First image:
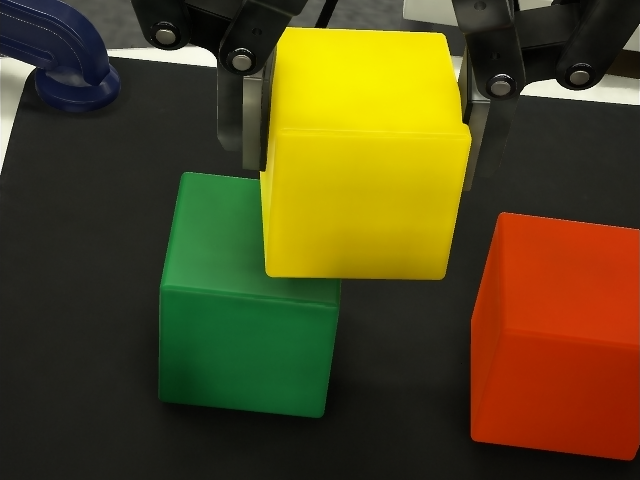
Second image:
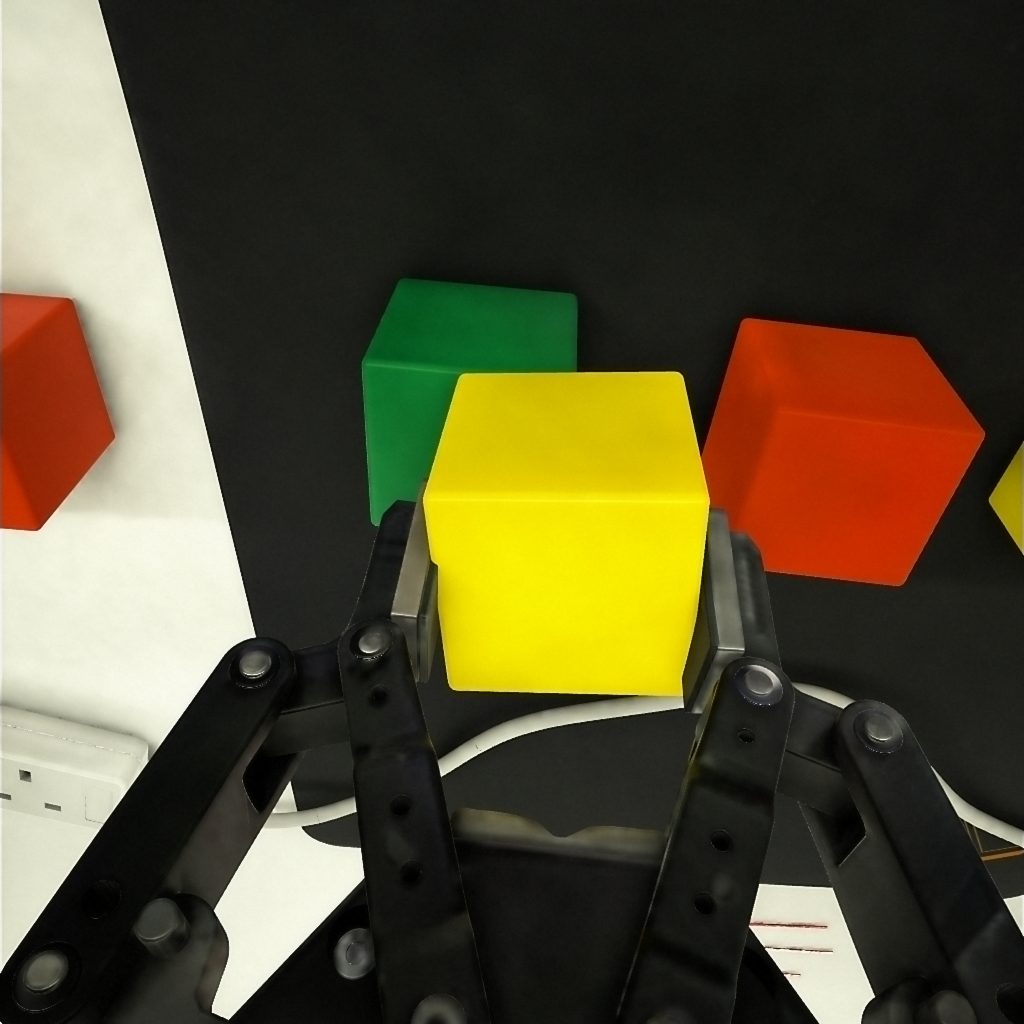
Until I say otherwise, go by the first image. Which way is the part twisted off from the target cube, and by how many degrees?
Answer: Counterclockwise, 6.9°

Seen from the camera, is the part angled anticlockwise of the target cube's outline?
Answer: Yes

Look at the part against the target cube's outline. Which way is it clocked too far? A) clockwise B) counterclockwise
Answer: B

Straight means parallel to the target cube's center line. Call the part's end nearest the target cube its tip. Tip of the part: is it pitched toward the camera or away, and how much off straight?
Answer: Toward, 3.0°

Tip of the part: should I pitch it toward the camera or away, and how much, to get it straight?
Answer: Away, 3.0°

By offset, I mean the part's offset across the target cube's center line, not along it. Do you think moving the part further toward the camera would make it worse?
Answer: No

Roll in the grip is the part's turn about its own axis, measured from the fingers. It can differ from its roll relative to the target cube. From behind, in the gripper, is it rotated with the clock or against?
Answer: against

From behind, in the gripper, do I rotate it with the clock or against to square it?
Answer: with

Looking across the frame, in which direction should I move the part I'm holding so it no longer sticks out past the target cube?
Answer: To the left.

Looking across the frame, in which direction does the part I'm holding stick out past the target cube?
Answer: To the right.

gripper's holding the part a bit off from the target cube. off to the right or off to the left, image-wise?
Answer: to the right
